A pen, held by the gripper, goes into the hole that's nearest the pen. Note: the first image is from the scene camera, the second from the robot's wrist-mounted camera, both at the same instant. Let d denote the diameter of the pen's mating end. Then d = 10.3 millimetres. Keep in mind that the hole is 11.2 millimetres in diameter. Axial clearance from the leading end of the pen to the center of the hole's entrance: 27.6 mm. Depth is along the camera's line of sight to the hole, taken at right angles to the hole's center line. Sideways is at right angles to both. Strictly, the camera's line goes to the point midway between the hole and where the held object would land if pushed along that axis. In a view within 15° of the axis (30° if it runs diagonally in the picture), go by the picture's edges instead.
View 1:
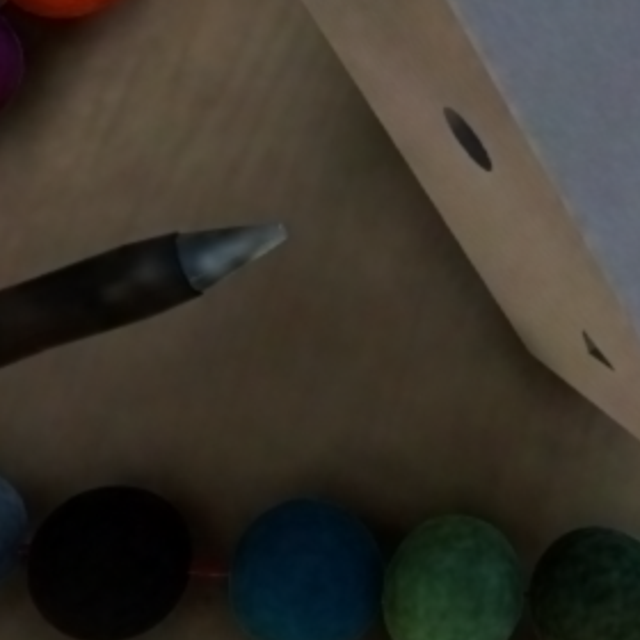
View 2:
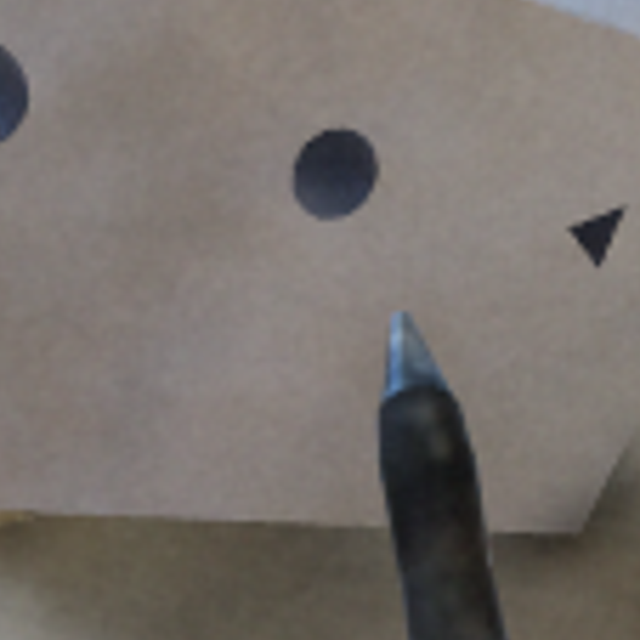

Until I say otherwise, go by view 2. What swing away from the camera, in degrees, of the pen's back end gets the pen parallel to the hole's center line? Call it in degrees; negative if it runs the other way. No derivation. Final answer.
-2
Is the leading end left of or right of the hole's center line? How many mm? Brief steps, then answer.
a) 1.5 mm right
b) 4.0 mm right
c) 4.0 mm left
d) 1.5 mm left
Leading end at (401, 318), hole at (335, 174)
Gap along the axis ≈ 27.6 mm
Pushed straight in, it lands at (302, 186)
Its miss has a component of 33.4 px left
Scale that way ≈ 8.45 px/mm
Offset = 33.4 / 8.45 = 4.0 mm
Final answer: c
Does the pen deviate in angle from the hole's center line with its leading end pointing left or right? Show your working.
Leading end at (401, 318)
30 mm back along its center line: (444, 547)
If it were straight, that would be at (529, 488)
The difference has a component of 104.2 px left
At about 9.83 px/mm, that's 104.2 / 9.83 = 10.6 mm
Its back end leans asin(10.6 / 30) = 21° that way, so its leading end points right
Final answer: right
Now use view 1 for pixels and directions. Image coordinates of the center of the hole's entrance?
(467, 139)
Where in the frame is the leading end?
(284, 229)
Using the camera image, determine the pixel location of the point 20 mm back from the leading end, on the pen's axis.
(139, 282)
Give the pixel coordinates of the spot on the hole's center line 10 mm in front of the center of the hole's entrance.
(410, 179)
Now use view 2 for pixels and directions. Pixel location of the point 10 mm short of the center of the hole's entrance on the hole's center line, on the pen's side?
(370, 219)
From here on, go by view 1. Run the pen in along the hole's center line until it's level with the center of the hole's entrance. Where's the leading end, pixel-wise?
(448, 115)
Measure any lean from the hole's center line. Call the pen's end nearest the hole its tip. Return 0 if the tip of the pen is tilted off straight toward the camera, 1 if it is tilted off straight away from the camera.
0
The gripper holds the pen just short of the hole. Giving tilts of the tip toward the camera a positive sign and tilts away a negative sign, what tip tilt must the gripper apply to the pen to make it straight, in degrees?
-14°
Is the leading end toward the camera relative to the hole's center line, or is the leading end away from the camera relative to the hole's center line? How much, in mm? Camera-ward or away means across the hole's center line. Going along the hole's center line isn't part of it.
0.8 mm away
